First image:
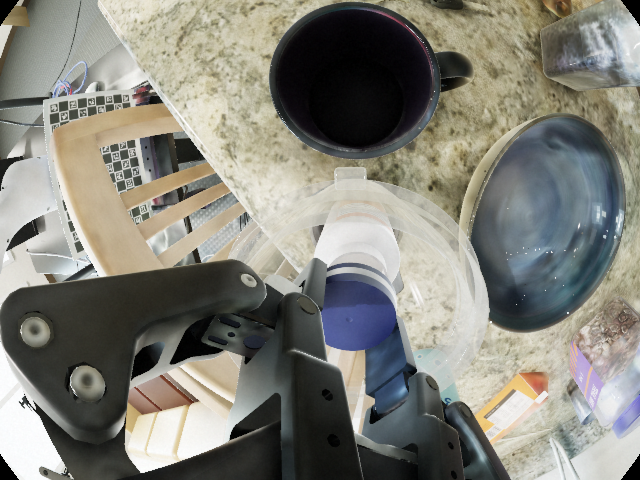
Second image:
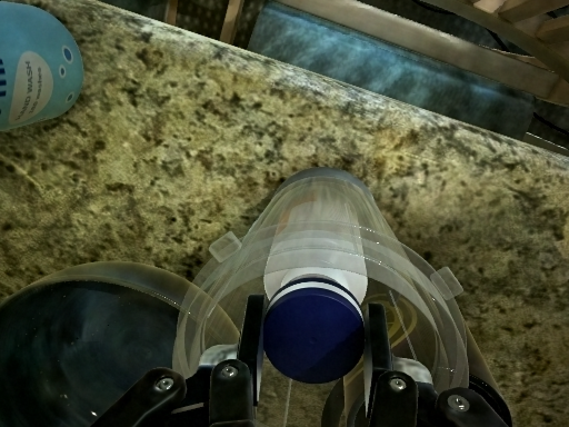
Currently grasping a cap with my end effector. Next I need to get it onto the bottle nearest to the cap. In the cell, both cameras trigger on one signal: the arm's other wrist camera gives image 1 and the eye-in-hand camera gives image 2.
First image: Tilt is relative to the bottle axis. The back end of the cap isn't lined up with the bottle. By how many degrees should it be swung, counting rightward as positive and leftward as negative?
+2.4°
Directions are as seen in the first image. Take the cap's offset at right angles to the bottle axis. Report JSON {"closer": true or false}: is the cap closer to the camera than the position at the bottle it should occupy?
{"closer": false}
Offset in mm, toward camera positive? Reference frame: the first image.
-1.5 mm
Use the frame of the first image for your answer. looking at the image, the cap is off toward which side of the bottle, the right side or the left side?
the left side
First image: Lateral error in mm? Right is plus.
-1.7 mm
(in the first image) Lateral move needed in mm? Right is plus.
1.7 mm
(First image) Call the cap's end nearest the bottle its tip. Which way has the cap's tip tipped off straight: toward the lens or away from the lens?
Toward the lens, by 2.3°.
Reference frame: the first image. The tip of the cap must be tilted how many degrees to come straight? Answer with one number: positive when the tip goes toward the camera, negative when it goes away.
-2.3°
